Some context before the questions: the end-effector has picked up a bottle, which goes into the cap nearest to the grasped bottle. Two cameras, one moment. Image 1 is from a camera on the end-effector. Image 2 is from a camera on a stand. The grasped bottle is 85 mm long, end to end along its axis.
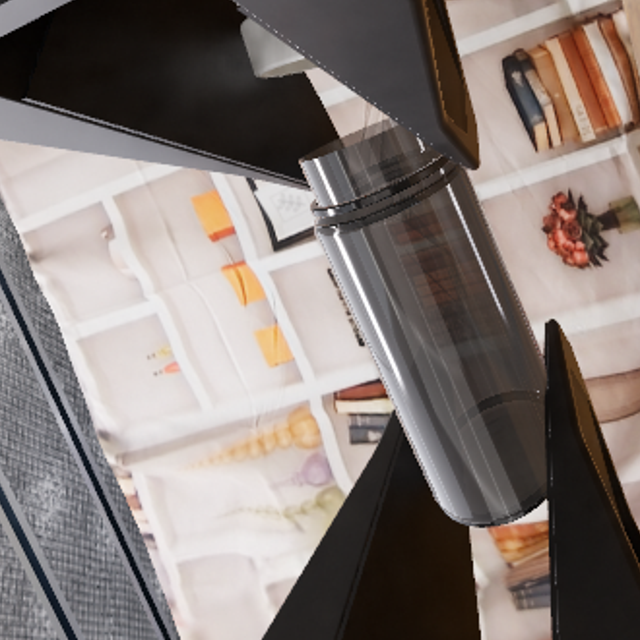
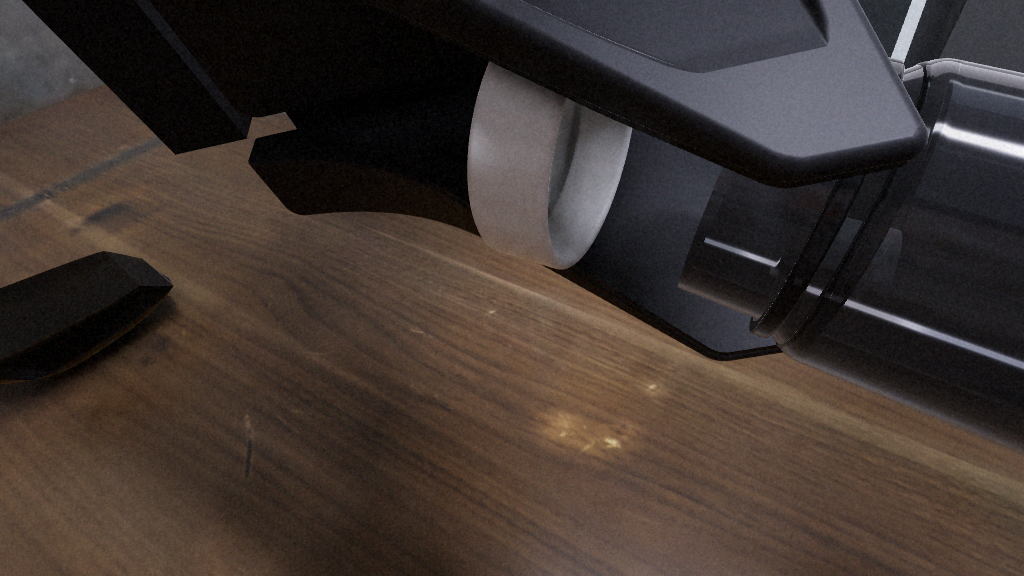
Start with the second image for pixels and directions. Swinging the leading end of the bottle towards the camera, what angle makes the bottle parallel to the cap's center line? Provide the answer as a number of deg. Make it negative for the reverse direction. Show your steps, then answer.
If it were straight, the bottle would be seen about 86° from end-on
It's seen about 87° from end-on
Its tail end leans 87 - 86 = 1° farther from the camera, so its leading end points closer to the camera
Answer: -1
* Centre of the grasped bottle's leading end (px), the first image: (364, 132)
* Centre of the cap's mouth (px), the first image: (339, 56)
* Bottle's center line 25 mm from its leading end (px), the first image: (407, 232)
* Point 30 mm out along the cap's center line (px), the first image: (379, 185)
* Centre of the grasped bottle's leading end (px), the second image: (725, 179)
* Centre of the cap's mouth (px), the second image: (597, 150)
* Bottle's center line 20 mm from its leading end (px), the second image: (898, 233)
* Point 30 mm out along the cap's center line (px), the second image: (831, 198)
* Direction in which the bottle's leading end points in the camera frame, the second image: [-0.86, -0.38, 0.33]
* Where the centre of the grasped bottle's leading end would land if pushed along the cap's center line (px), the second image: (595, 152)
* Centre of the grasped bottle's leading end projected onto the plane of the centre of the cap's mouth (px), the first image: (340, 56)
